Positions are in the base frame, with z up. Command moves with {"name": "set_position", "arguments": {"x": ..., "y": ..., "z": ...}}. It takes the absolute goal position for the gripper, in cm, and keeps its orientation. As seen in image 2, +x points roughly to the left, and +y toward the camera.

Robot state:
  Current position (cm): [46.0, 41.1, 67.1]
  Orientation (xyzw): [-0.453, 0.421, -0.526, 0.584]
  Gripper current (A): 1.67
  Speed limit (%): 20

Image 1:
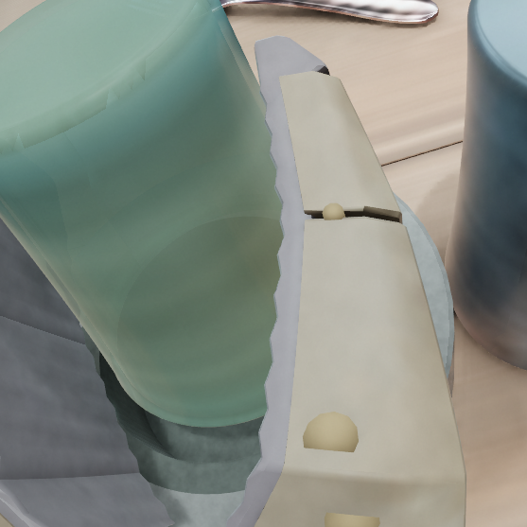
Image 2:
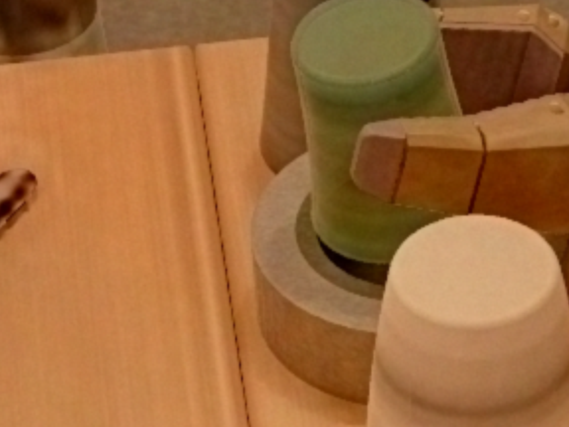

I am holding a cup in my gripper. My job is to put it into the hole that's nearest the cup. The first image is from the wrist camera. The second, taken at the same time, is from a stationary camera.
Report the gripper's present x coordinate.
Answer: 46.0
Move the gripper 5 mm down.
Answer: {"name": "set_position", "arguments": {"x": 46.0, "y": 41.1, "z": 66.6}}
